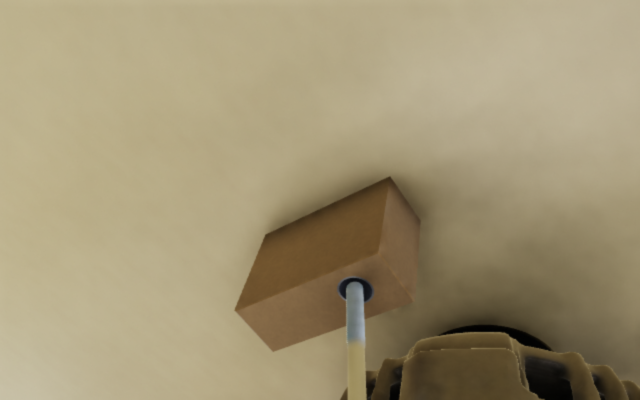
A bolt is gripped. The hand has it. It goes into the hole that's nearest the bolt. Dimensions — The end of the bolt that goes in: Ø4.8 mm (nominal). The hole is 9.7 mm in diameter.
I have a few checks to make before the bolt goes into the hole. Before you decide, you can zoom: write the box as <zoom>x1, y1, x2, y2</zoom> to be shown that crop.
<zoom>280, 240, 430, 390</zoom>
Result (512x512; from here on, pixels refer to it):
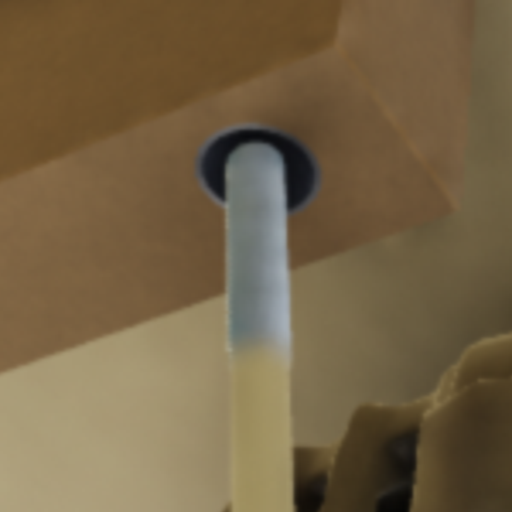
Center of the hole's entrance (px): (258, 172)
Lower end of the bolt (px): (255, 159)
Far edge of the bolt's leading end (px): (251, 182)
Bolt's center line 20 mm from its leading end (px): (258, 322)
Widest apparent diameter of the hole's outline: 115 px
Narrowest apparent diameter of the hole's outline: 84 px
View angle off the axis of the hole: 43°
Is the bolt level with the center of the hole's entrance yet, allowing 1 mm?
Yes
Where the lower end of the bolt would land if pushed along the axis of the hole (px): (256, 153)
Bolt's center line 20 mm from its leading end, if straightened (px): (221, 335)
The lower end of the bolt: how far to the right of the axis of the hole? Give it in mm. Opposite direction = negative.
-0.4
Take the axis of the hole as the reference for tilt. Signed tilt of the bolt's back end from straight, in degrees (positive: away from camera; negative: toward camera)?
-6°
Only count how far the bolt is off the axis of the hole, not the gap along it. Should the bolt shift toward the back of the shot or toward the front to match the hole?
Toward the back
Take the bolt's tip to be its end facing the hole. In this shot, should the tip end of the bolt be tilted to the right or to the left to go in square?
It should be tilted to the right.
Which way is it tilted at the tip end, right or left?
left
